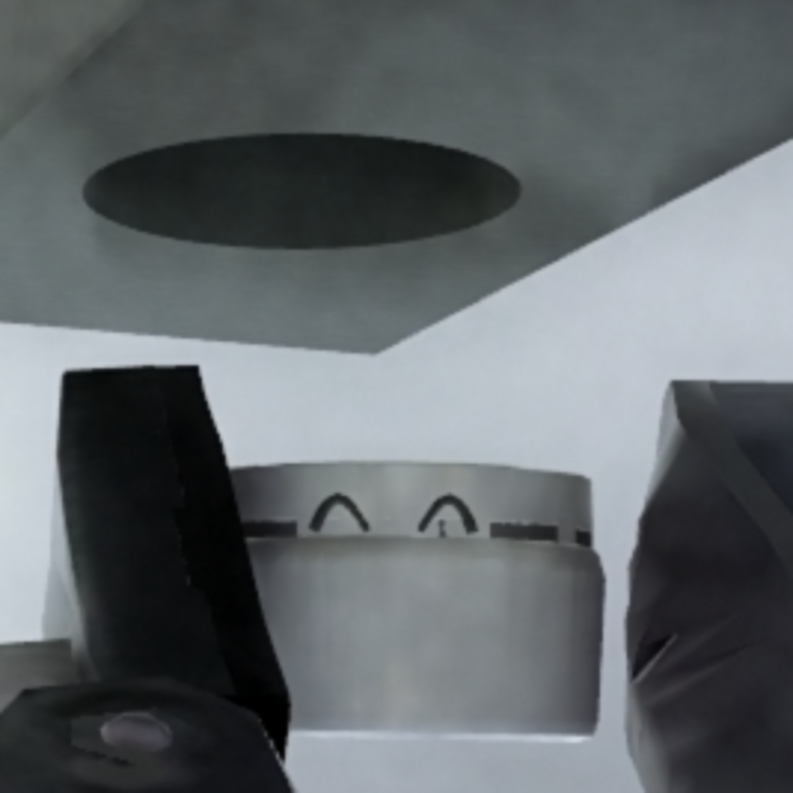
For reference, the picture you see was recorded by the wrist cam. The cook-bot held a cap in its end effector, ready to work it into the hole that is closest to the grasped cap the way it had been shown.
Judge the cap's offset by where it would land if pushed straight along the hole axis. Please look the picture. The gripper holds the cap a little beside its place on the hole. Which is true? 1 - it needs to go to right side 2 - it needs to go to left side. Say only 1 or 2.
2
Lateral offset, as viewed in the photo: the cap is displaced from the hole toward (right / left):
Right
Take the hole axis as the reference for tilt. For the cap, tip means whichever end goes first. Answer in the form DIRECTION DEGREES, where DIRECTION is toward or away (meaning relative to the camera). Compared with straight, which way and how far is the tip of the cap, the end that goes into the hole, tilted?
toward 6
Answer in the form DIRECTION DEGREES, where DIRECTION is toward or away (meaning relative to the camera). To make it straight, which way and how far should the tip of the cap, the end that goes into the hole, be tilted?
away 6
